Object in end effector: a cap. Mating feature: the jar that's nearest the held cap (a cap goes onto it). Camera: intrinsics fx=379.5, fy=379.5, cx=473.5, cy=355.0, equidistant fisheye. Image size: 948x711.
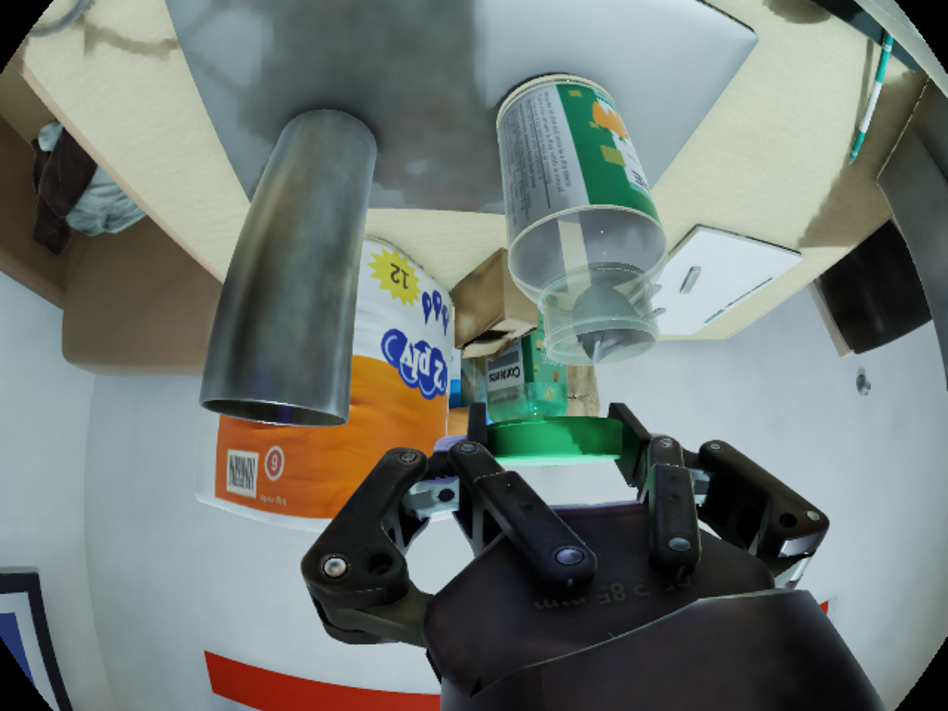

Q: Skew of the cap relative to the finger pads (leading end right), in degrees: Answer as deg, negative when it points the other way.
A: 0

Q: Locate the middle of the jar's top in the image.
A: (602, 349)

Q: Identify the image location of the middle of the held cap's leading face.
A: (552, 429)

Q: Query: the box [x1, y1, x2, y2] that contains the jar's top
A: [546, 327, 658, 365]

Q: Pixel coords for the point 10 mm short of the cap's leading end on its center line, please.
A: (552, 452)

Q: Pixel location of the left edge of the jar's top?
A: (546, 355)

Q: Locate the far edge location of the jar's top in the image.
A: (600, 364)

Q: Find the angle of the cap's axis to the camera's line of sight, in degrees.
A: 82°

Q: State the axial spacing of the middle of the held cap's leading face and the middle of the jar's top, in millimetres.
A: 34.4 mm

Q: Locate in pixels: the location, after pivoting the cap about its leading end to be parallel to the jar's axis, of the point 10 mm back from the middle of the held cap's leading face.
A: (553, 452)

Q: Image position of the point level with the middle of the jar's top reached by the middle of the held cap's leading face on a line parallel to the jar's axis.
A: (546, 351)
